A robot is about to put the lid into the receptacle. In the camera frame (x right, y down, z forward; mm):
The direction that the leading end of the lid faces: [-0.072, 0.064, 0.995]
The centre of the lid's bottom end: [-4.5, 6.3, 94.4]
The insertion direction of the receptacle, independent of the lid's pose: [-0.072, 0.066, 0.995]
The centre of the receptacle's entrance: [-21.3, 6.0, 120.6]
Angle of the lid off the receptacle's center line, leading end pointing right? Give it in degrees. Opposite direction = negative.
0

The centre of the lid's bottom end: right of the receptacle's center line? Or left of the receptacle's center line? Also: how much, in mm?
right, 15 mm

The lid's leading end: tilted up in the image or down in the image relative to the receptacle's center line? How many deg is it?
0 degrees

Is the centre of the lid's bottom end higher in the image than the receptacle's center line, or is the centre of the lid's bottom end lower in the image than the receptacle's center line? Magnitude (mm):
lower, 2 mm
